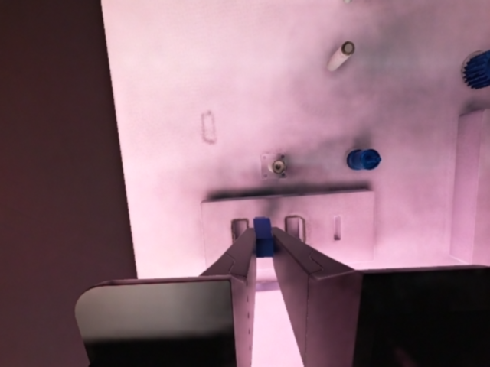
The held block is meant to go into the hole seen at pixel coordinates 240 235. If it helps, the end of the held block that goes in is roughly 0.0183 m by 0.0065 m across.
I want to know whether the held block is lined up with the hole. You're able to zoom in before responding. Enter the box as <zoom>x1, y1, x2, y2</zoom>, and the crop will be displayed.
<zoom>210, 170, 310, 270</zoom>
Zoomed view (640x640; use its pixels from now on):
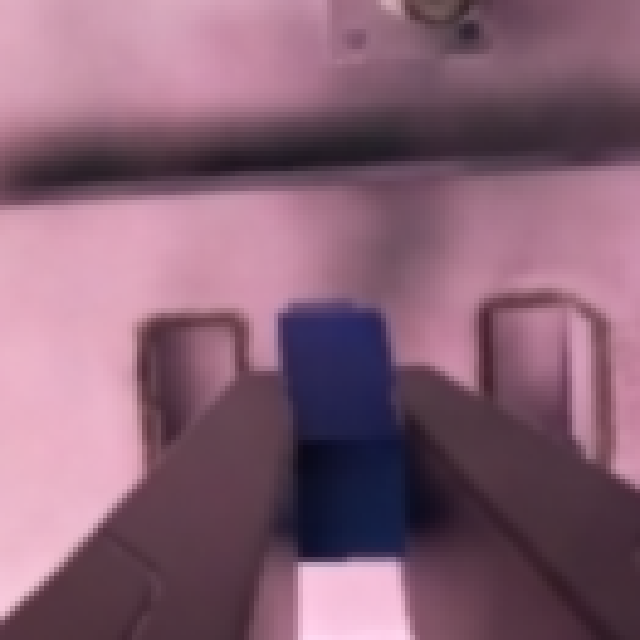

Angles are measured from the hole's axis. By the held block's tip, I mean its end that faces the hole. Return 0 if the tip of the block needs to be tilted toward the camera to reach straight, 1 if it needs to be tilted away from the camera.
0

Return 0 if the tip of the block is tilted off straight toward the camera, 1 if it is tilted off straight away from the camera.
1

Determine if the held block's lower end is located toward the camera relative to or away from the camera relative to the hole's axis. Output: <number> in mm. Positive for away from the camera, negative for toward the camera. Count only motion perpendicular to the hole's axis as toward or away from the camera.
-3.7

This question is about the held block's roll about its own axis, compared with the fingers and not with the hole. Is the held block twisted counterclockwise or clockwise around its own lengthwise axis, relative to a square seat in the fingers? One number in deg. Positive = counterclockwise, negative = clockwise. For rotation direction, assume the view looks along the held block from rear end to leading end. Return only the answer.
-1

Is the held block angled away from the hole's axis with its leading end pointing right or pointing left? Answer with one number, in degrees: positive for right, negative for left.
+1
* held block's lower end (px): (322, 392)
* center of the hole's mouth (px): (197, 422)
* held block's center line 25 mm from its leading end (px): (348, 493)
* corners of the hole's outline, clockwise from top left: (148, 328), (234, 322), (245, 513), (161, 519)
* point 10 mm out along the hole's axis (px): (199, 461)
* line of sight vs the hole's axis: 21°
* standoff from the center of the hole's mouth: 7.4 mm
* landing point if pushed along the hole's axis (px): (314, 366)
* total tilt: 3°
